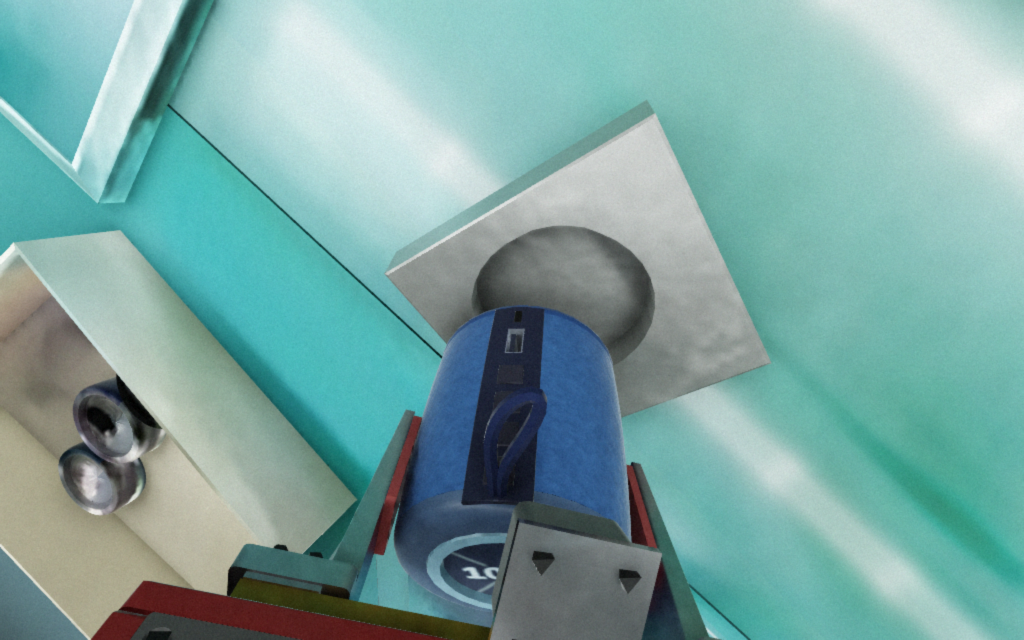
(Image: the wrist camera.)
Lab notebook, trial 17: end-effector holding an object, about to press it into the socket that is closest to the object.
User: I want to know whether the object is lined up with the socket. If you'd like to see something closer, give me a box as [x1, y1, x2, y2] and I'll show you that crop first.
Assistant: [290, 60, 790, 560]
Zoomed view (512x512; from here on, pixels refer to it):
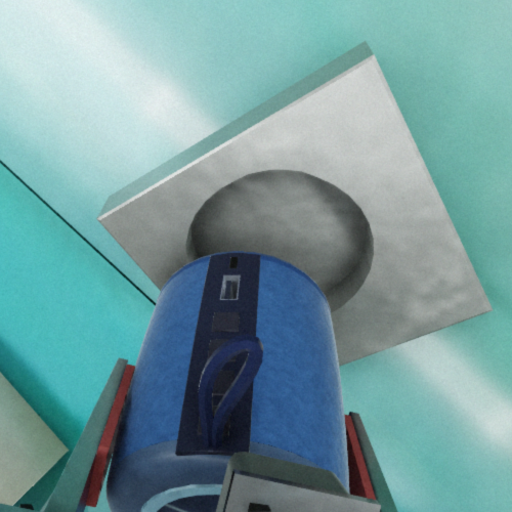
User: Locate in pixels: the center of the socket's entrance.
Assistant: (278, 256)
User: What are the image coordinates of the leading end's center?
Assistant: (242, 318)
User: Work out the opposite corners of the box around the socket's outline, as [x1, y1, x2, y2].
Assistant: [186, 169, 373, 326]
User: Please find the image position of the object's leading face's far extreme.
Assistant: (242, 373)
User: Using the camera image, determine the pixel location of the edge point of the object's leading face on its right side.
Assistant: (329, 322)
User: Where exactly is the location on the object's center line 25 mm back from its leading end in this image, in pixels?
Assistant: (238, 363)
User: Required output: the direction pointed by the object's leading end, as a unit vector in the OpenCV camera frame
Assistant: [0.08, -0.63, 0.77]
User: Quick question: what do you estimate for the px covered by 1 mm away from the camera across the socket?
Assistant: 2.0
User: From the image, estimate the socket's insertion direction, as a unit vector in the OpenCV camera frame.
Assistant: [0.08, -0.58, 0.81]
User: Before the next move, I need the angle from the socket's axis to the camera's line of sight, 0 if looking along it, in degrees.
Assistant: 35
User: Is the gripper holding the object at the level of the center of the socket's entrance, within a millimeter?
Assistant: no
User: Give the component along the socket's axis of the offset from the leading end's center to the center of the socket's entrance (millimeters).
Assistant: 8.0
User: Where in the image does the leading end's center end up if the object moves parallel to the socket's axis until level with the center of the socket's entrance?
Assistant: (243, 305)
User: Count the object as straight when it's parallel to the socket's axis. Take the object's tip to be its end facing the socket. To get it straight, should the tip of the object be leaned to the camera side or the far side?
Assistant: Lean it 3° to the far side.
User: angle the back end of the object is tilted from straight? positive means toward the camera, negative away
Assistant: -3°
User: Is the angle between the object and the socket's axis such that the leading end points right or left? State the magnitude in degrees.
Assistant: 1° right
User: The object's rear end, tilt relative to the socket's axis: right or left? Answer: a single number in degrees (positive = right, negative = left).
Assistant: -1
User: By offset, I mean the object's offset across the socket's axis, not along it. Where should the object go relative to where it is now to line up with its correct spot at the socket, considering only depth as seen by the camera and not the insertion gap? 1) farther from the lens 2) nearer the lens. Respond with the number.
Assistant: 2
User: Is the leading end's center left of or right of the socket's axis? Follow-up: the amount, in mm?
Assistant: 13.8 mm left
